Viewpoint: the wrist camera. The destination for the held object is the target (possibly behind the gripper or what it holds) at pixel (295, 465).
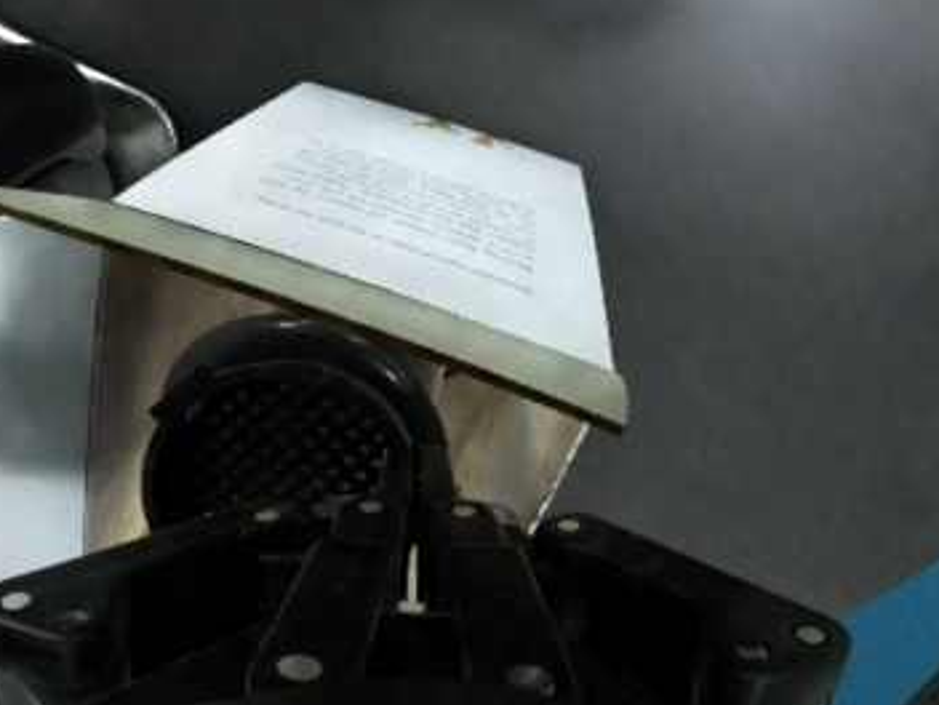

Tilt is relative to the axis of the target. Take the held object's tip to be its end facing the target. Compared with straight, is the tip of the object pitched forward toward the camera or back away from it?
The tip is pitched back away from the camera.
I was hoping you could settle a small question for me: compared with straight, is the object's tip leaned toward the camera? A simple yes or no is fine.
No
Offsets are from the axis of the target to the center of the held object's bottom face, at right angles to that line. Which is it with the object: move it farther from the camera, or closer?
Move it farther from the camera, 6.7 mm.
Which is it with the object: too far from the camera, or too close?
Too close to the camera, 6.7 mm.
